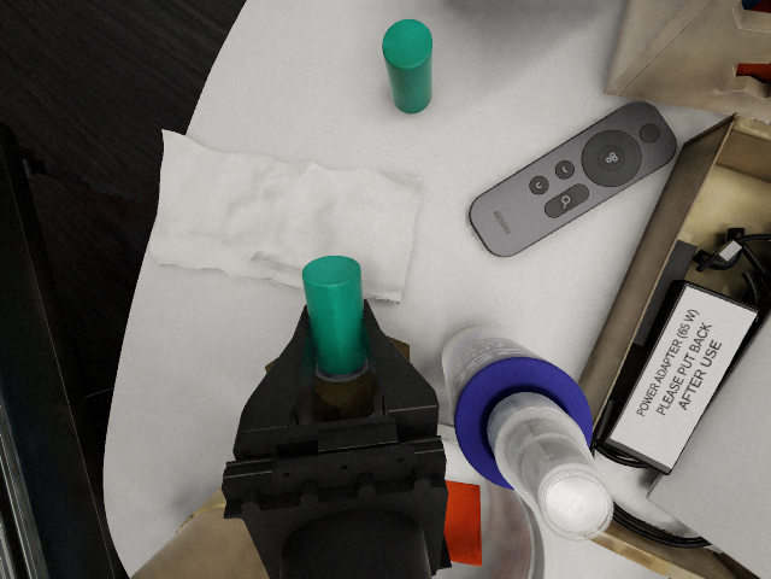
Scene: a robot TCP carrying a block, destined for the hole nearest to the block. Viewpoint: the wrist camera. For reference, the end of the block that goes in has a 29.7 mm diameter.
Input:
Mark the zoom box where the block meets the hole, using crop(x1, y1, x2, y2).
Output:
crop(250, 220, 440, 410)
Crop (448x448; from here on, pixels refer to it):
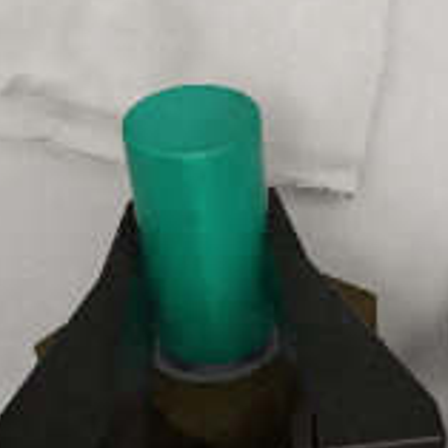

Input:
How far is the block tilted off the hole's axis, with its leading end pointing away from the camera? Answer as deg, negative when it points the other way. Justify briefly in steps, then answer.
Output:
If it were straight, the block would be seen about 52° from end-on
It's seen about 47° from end-on
Its tail end leans 52 - 47 = 5° closer to the camera, so its leading end points farther from the camera
=> +5

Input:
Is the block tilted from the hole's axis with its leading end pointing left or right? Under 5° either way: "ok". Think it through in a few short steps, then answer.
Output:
Leading end at (215, 322)
50 mm back along its center line: (195, 155)
If it were straight, that would be at (189, 145)
The difference has a component of 4.4 px right
At about 4.61 px/mm, that's 4.4 / 4.61 = 1.0 mm
Its tail end leans asin(1.0 / 50) = 1° that way, so its leading end points left
=> ok
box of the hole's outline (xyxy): [155, 296, 277, 374]
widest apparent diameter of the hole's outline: 123 px
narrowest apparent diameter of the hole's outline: 76 px
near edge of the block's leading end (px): (222, 366)
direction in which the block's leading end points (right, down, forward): [0.03, 0.83, 0.56]
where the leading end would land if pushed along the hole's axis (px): (217, 334)
